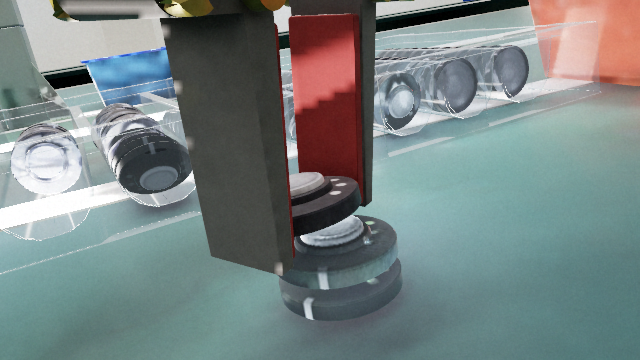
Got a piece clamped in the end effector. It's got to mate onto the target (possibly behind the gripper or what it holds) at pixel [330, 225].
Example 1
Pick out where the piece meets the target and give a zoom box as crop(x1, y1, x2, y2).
crop(220, 90, 410, 280)
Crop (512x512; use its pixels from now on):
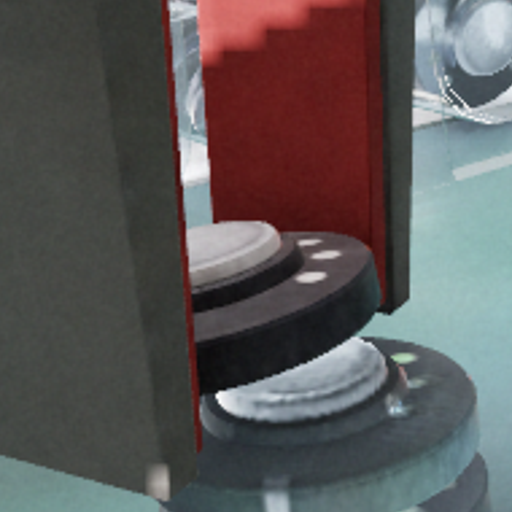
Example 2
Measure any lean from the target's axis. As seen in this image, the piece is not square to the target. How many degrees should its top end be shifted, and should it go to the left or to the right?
4 degrees, to the right
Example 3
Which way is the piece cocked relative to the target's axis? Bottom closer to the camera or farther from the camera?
Closer
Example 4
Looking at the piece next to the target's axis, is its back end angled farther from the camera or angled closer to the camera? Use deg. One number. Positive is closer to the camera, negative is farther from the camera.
-4
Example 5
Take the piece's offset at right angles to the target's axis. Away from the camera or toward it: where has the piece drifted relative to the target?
Away from it
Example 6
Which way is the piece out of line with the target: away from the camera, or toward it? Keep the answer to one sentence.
It is out of line away from the camera.
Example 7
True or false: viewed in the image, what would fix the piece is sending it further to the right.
True
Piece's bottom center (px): (214, 333)
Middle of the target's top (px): (299, 364)
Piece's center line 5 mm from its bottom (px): (203, 289)
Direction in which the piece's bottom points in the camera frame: [0.22, 0.94, 0.25]
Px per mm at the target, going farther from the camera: 3.8
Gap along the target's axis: 4 mm
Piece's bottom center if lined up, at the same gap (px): (293, 328)
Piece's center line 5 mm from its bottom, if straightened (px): (207, 289)
